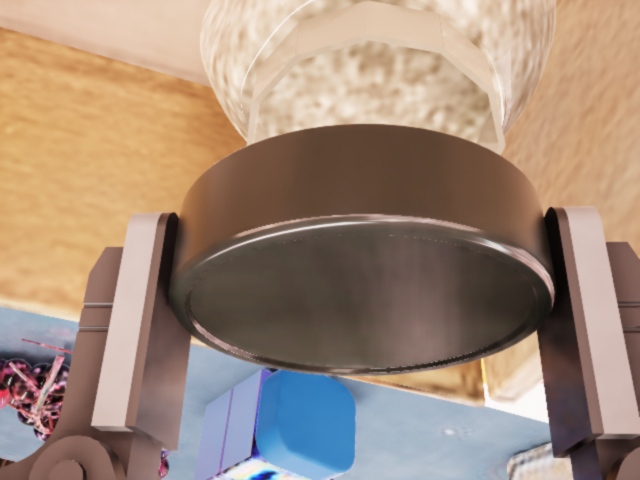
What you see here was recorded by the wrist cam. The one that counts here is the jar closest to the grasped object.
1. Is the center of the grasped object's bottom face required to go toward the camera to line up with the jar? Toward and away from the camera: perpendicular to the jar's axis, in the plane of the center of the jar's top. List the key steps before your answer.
Leading end at [358, 236], jar at [372, 151]
Gap along the axis ≈ 32.7 mm
Pushed straight on, it lands at [359, 126]
Its miss has a component of 24.7 px toward the camera
Scale that way ≈ 3.52 px/mm
Offset = 24.7 / 3.52 = 7.0 mm
Answer: No
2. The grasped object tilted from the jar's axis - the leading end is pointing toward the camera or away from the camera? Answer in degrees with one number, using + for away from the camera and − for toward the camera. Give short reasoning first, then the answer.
Leading end at [358, 236]
10 mm back along its center line: [359, 284]
If it were straight, that would be at [357, 278]
The difference has a component of 7.8 px away from the camera
At about 3.53 px/mm, that's 7.8 / 3.53 = 2.2 mm
Its back end leans asin(2.2 / 10) = 13° that way, so its leading end points toward the camera
Answer: -13
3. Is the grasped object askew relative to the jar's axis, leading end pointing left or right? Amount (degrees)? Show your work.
Leading end at [358, 236]
10 mm back along its center line: [359, 284]
If it were straight, that would be at [357, 278]
The difference has a component of 1.2 px right
At about 5.65 px/mm, that's 1.2 / 5.65 = 0.2 mm
Its back end leans asin(0.2 / 10) = 1° that way, so its leading end points left
Answer: Left, 1°
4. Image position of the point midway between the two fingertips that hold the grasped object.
[359, 236]
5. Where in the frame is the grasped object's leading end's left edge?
[185, 239]
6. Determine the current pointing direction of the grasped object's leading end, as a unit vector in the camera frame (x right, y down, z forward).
[0.02, -0.87, 0.49]
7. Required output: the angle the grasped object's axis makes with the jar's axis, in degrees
13°
